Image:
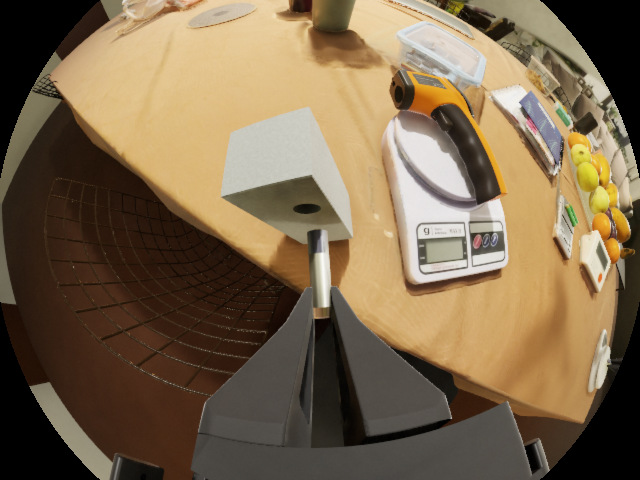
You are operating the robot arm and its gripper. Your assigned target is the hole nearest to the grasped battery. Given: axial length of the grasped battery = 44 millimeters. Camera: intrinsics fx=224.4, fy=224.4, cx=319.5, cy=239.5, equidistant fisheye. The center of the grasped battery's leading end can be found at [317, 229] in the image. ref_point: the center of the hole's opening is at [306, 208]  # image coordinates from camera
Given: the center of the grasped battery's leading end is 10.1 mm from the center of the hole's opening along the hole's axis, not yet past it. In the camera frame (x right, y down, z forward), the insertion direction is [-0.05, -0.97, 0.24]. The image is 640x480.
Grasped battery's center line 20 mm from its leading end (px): [319, 268]
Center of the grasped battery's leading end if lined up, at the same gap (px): [307, 227]
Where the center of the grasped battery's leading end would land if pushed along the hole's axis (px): [316, 210]
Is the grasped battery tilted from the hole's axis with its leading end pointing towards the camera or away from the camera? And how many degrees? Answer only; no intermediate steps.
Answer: 2.1° towards
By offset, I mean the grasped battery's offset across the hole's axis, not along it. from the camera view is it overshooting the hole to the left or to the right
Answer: to the right
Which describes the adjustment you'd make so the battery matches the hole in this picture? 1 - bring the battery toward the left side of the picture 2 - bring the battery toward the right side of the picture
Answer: 1
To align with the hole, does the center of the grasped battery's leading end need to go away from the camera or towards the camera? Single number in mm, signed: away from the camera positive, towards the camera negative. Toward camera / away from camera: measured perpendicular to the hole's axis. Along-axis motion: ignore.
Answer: -3.5
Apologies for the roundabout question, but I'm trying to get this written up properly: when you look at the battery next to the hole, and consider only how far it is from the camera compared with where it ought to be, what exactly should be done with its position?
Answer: Move it closer to the camera
